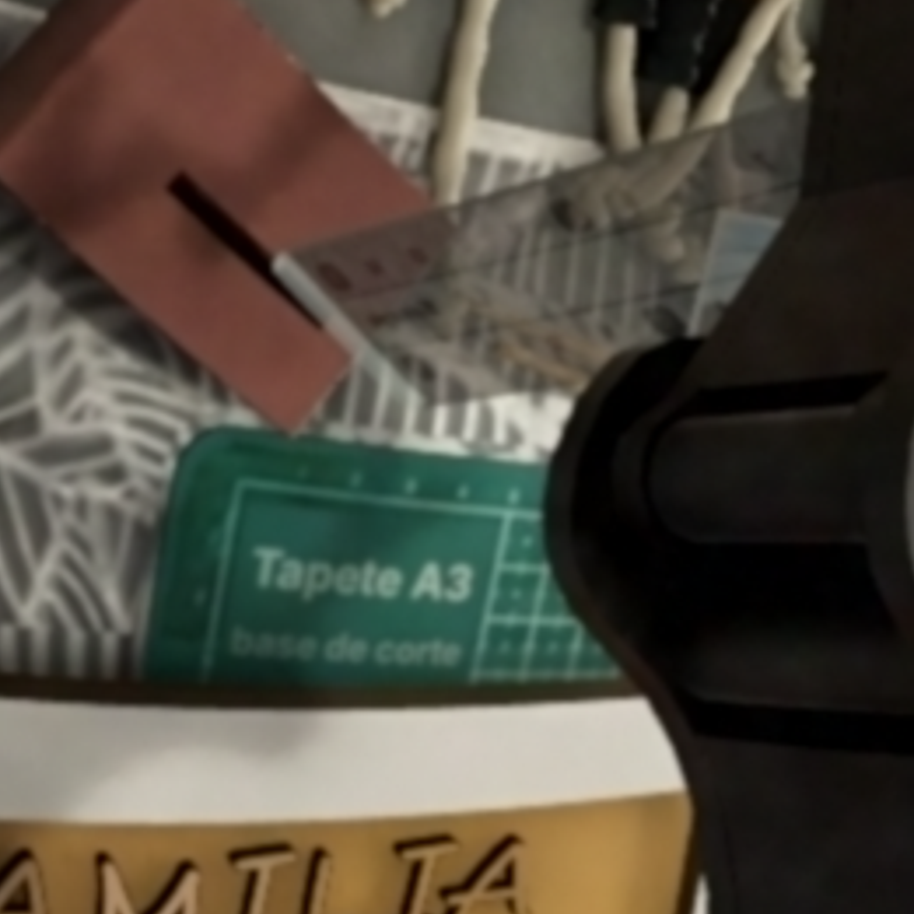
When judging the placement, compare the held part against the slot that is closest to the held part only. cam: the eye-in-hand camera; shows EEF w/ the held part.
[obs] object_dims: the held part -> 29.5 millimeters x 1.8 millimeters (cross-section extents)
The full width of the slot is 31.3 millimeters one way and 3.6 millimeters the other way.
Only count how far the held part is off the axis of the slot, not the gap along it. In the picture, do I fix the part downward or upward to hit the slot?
Fix it upward in the picture.

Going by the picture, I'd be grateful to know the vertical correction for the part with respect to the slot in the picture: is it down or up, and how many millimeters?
Up, 13 mm

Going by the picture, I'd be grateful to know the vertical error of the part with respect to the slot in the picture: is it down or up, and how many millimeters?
Down, 13 mm

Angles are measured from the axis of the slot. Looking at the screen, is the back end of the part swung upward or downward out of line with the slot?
upward

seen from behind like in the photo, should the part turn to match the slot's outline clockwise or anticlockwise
anticlockwise

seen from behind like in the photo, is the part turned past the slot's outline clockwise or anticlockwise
clockwise

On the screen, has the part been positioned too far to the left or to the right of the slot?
It has been positioned too far to the right.

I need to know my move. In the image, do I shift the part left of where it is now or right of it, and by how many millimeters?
Left of it, 11 mm

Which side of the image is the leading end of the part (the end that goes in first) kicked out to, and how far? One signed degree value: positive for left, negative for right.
12°
